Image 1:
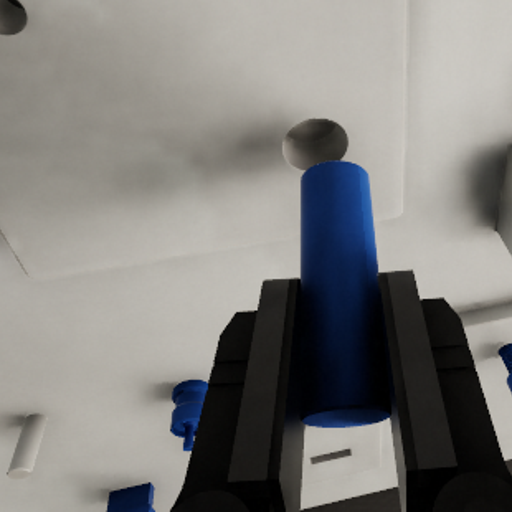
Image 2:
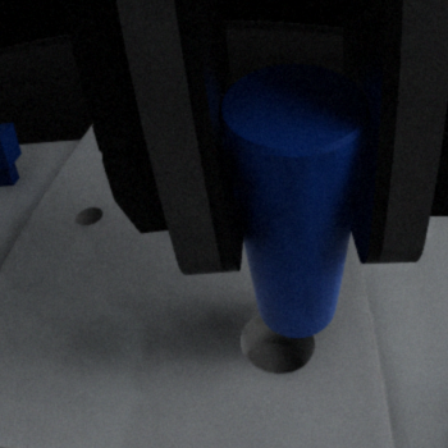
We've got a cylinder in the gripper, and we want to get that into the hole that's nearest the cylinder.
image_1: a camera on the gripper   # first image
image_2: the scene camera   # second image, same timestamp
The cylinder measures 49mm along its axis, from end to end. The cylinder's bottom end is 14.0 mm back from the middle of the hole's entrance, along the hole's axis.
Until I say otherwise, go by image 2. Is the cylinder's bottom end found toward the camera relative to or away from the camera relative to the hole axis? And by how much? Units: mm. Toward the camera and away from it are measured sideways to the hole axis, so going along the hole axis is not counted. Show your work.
Image 2: leading end at [297, 301], hole at [277, 341]
Image 1: leading end at [334, 179], hole at [315, 146]
Let g be the gap along the axis, d the offset away from image 2's camera, and s the offset to the right in image 2
s ≈ 2.6 mm
In image 2 it looks 8.5 mm out along the axis: 0.57 g + 0.82 d - 0.02 s = 8.5
In image 1 it looks 8.6 mm out along the axis: 0.61 g - 0.77 d + 0.2 s = 8.6
Solving: g = 14.1 mm, d = 0.7 mm
=> Away, 0.7 mm

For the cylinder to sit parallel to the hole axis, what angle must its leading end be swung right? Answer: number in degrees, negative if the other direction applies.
-5

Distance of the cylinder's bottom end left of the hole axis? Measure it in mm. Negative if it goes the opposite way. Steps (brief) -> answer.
Leading end at [297, 301], hole at [277, 341]
Gap along the axis ≈ 14.0 mm
Pushed straight in, it lands at [289, 341]
Its miss has a component of 11.5 px right
Scale that way ≈ 4.36 px/mm
Offset = 11.5 / 4.36 = 2.6 mm
=> -2.6

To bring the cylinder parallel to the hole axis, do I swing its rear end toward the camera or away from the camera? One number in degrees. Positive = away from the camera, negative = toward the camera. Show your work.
If it were straight, the cylinder would be seen about 41° from end-on
It's seen about 25° from end-on
Its rear end leans 41 - 25 = 16° toward the camera, so its leading end points away from the camera
=> +16

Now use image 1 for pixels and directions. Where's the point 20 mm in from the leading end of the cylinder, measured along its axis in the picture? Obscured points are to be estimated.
[338, 259]

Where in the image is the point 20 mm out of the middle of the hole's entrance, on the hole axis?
[327, 198]

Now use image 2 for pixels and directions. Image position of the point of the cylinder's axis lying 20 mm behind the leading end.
[296, 249]

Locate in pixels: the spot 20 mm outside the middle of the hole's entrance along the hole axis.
[287, 281]

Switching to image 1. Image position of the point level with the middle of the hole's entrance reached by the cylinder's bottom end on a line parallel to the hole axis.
[326, 144]

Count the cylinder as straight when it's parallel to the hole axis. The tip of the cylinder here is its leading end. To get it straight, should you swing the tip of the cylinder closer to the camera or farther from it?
farther
